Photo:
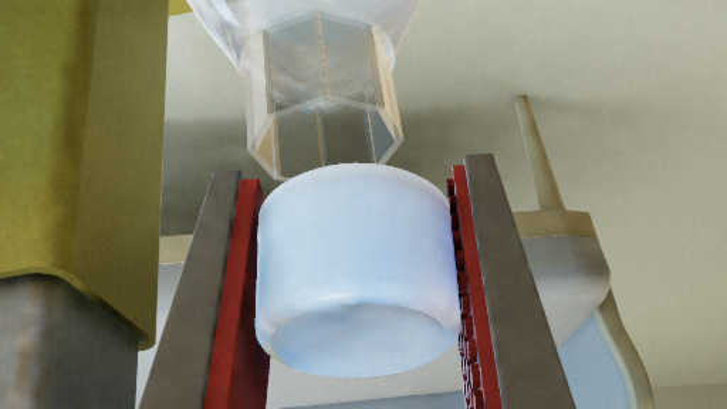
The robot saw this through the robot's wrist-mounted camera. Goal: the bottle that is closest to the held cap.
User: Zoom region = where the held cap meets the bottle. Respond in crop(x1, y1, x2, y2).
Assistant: crop(180, 59, 530, 409)
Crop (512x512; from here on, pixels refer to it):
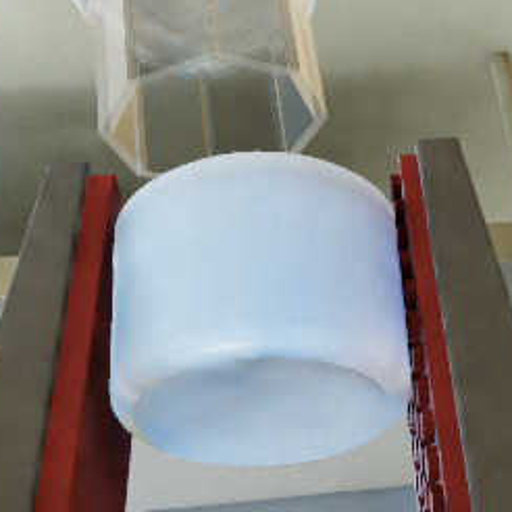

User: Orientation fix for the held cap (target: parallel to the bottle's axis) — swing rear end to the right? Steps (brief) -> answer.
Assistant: Leading end at (255, 232)
20 mm back along its center line: (261, 393)
If it were straight, that would be at (275, 397)
The difference has a component of 13.3 px to the left
At about 9.63 px/mm, that's 13.3 / 9.63 = 1.4 mm
Its rear end leans asin(1.4 / 20) = 4° that way, so its leading end points to the right
Answer: Yes

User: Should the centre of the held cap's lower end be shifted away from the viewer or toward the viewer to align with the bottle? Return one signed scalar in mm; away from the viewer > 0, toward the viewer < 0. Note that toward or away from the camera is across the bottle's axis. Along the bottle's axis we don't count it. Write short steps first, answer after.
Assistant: Leading end at (255, 232), bottle at (214, 126)
Gap along the axis ≈ 12.5 mm
Pushed straight on, it lands at (245, 142)
Its miss has a component of 19.1 px away from the viewer
Scale that way ≈ 4.88 px/mm
Offset = 19.1 / 4.88 = 3.9 mm
Answer: -3.9

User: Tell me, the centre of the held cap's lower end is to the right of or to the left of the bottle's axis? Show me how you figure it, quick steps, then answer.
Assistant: Leading end at (255, 232), bottle at (214, 126)
Gap along the axis ≈ 12.5 mm
Pushed straight on, it lands at (245, 142)
Its miss has a component of 28.6 px to the right
Scale that way ≈ 8.45 px/mm
Offset = 28.6 / 8.45 = 3.4 mm
Answer: Right

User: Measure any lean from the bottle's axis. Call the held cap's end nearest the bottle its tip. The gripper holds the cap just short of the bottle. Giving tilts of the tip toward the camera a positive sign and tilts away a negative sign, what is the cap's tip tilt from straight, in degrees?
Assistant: -4°

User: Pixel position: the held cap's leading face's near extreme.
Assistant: (249, 145)

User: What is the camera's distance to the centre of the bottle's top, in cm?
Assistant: 12.4 cm

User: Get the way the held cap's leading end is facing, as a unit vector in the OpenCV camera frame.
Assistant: [-0.04, -0.82, 0.57]

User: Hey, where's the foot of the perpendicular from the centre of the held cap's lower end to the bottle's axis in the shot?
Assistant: (224, 218)
